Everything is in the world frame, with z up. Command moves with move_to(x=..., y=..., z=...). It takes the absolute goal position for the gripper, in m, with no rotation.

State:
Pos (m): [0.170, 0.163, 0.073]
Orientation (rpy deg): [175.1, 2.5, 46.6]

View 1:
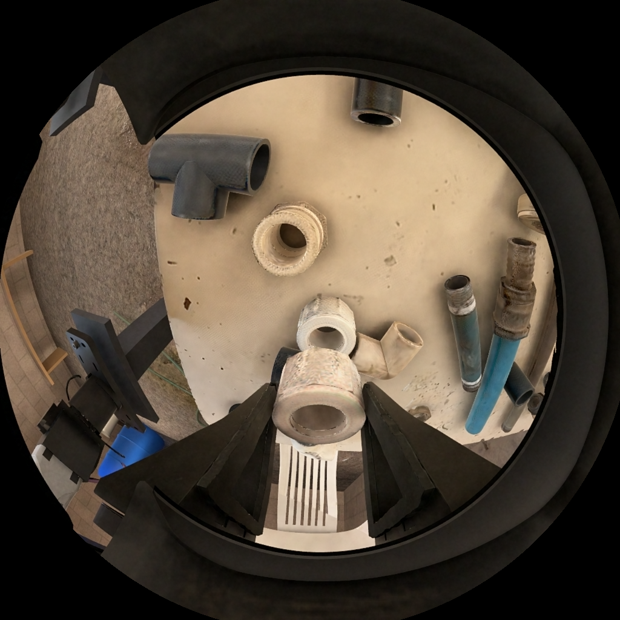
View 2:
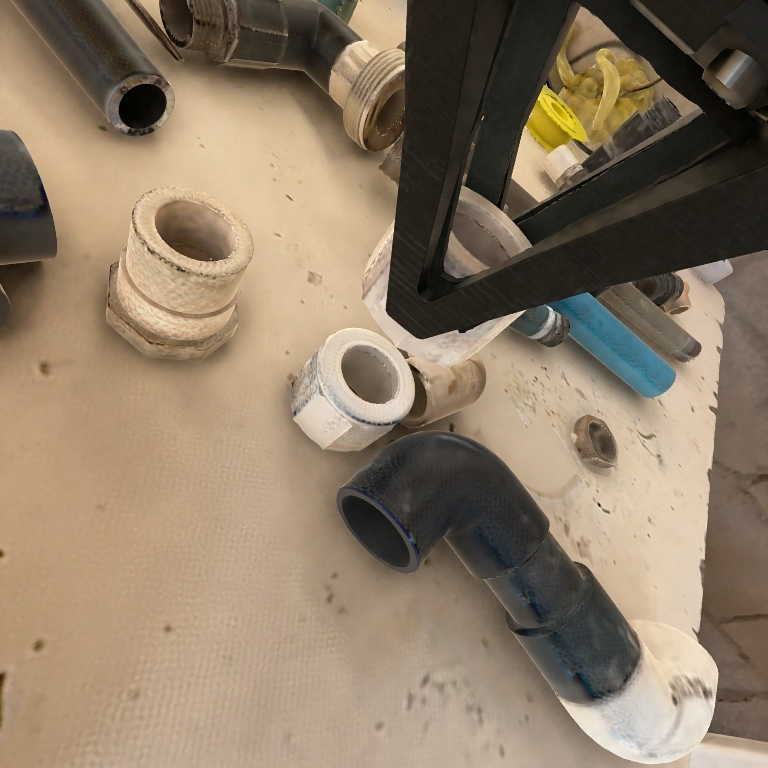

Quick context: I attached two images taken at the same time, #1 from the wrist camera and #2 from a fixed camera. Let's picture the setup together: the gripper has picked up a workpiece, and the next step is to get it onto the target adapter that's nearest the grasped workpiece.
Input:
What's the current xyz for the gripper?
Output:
[0.170, 0.163, 0.073]
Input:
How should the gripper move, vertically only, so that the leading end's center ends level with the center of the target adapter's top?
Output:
move_to(x=0.170, y=0.163, z=0.037)
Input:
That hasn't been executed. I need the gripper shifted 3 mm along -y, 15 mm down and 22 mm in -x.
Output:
move_to(x=0.148, y=0.160, z=0.058)
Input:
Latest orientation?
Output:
[175.1, 2.5, 46.6]
